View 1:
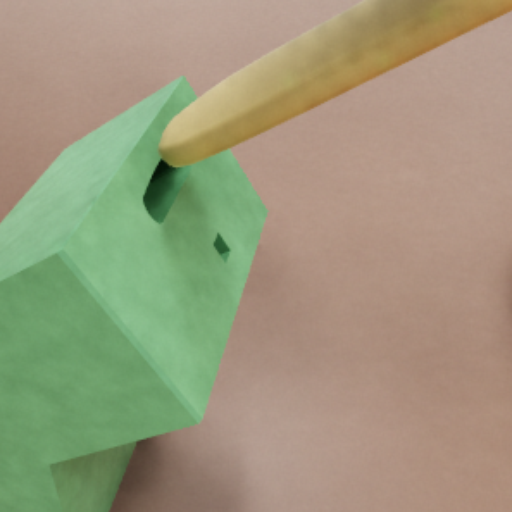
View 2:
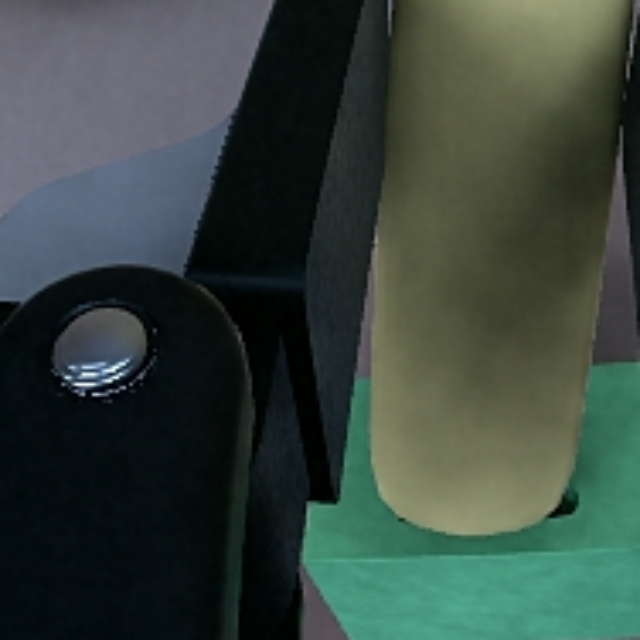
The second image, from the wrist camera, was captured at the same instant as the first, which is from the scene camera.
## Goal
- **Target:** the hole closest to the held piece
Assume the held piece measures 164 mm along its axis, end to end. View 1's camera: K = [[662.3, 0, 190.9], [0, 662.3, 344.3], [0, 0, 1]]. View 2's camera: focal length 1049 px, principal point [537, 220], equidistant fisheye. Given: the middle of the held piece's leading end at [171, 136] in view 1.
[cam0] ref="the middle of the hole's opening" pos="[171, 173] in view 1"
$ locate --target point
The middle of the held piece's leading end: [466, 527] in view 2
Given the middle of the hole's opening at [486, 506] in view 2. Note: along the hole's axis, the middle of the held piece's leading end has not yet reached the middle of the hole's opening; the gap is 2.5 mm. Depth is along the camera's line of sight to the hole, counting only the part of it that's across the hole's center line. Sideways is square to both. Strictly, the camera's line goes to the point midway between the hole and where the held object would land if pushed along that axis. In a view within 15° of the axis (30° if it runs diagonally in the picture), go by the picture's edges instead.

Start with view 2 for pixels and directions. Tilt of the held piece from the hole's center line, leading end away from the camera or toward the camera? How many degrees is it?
Away, 4°
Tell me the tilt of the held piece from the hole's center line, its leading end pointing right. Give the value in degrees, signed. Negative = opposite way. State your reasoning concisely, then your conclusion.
Leading end at [466, 527]
50 mm back along its center line: [490, 282]
If it were straight, that would be at [390, 275]
The difference has a component of 94.0 px right
At about 10.47 px/mm, that's 94.0 / 10.47 = 9.0 mm
Its tail end leans asin(9.0 / 50) = 10° that way, so its leading end points left
Answer: -10
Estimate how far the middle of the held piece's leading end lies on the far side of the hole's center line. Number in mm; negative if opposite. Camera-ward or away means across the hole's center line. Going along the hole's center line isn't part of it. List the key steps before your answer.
View 2: leading end at [466, 527], hole at [486, 506]
View 1: leading end at [171, 136], hole at [171, 173]
Let g be the gap along the axis, d the offset away from view 2's camera, and s the offset to the right in view 2
s ≈ -3.3 mm
In view 2 it looks -2.1 mm out along the axis: 0.51 g + 0.86 d + 0.02 s = -2.1
In view 1 it looks 2.6 mm out along the axis: 0.89 g + 0.24 d - 0.39 s = 2.6
Solving: g = 2.5 mm, d = -3.9 mm
Answer: -3.9
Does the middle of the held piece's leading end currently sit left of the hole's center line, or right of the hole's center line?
Left
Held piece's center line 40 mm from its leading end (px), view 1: [411, 9]
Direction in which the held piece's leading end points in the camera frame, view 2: [-0.10, 0.70, 0.71]
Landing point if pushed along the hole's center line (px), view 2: [469, 536]
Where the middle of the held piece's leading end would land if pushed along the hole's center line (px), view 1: [158, 143]
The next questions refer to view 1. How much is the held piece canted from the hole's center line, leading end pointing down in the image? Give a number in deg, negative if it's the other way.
-2
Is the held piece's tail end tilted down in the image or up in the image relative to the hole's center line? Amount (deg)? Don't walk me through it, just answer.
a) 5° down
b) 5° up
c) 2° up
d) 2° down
d
